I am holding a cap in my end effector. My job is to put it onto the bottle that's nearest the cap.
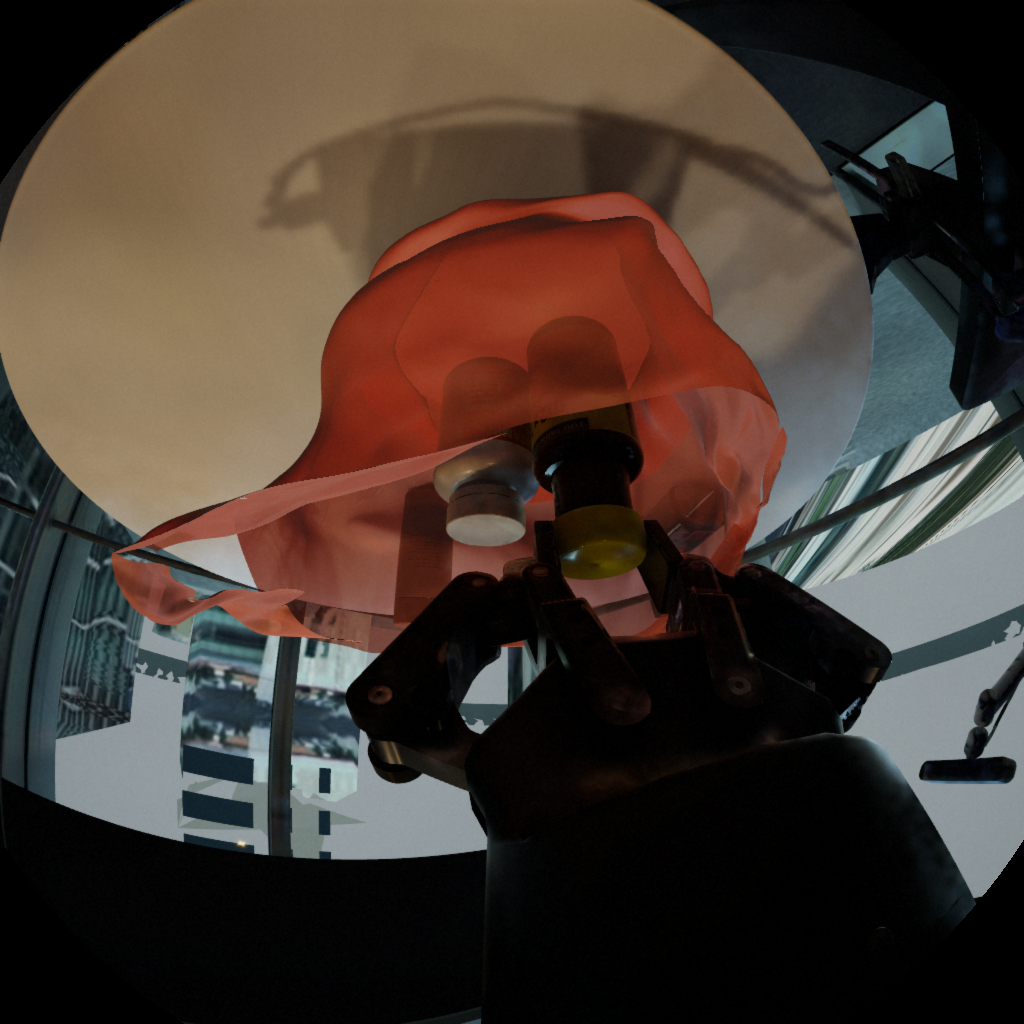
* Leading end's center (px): (595, 530)
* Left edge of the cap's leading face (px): (546, 536)
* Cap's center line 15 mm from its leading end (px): (599, 563)
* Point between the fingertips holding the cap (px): (594, 541)
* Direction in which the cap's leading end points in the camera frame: [-0.02, -0.86, 0.51]
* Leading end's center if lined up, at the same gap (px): (596, 530)
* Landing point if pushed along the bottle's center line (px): (594, 521)
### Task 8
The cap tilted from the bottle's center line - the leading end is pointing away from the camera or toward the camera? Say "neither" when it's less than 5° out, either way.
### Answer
neither
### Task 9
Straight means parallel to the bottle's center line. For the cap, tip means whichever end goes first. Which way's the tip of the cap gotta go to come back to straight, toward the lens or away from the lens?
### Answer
Toward
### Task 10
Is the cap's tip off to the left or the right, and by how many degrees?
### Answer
The left, 2°
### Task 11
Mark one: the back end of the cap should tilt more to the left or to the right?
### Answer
left
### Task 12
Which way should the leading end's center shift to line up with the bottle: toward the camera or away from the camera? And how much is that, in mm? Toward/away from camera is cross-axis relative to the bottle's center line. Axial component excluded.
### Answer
Away, 0.1 mm
